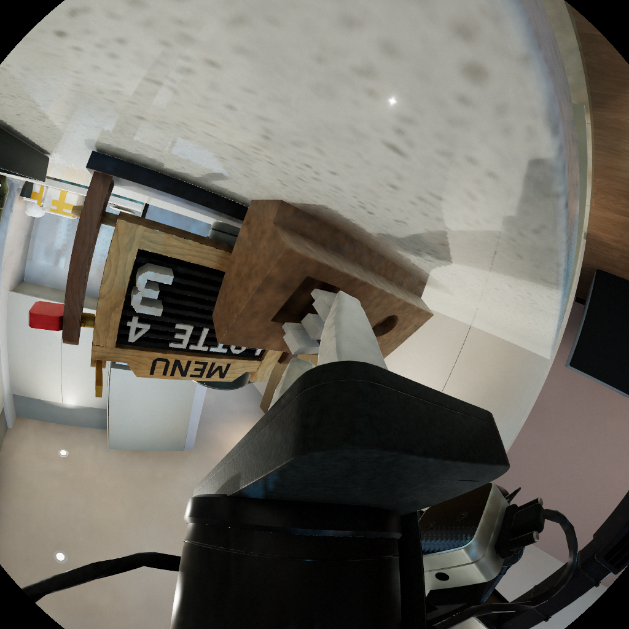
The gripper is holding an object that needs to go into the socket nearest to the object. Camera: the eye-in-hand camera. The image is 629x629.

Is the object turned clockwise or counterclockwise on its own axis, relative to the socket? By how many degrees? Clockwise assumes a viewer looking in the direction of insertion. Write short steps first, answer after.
Across its leading end, its midline runs from (293, 327) to (326, 290)
Matched to the socket, that would run from (294, 327) to (325, 290)
So it's rolled about 1° clockwise
Answer: 1° clockwise
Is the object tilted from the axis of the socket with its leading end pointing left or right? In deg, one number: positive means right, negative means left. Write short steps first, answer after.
Leading end at (309, 309)
10 mm back along its center line: (318, 324)
If it were straight, that would be at (316, 324)
The difference has a component of 1.9 px right
At about 2.04 px/mm, that's 1.9 / 2.04 = 0.9 mm
Its back end leans asin(0.9 / 10) = 5° that way, so its leading end points left
Answer: -5
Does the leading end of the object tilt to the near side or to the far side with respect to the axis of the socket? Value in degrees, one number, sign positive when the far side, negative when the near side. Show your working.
Leading end at (309, 309)
10 mm back along its center line: (318, 324)
If it were straight, that would be at (316, 324)
The difference has a component of 1.3 px to the far side
At about 1.1 px/mm, that's 1.3 / 1.1 = 1.2 mm
Its back end leans asin(1.2 / 10) = 7° that way, so its leading end points to the near side
Answer: -7
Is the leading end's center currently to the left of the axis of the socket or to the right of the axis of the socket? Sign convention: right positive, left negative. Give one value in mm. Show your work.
Leading end at (309, 309), socket at (305, 304)
Gap along the axis ≈ 3.6 mm
Pushed straight in, it lands at (306, 304)
Its miss has a component of 0.8 px right
Scale that way ≈ 1.94 px/mm
Offset = 0.8 / 1.94 = 0.4 mm
Answer: +0.4
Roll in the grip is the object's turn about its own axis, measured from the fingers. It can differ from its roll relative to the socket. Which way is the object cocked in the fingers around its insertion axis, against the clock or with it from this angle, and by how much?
With the clock, 9°
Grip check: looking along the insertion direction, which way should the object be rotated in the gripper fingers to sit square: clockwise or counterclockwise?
Counterclockwise
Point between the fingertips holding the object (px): (322, 328)
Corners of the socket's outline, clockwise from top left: (307, 275), (340, 288), (304, 327), (270, 321)
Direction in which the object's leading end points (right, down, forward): [-0.48, -0.74, 0.46]
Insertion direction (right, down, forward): [-0.37, -0.73, 0.57]
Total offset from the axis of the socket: 0.6 mm
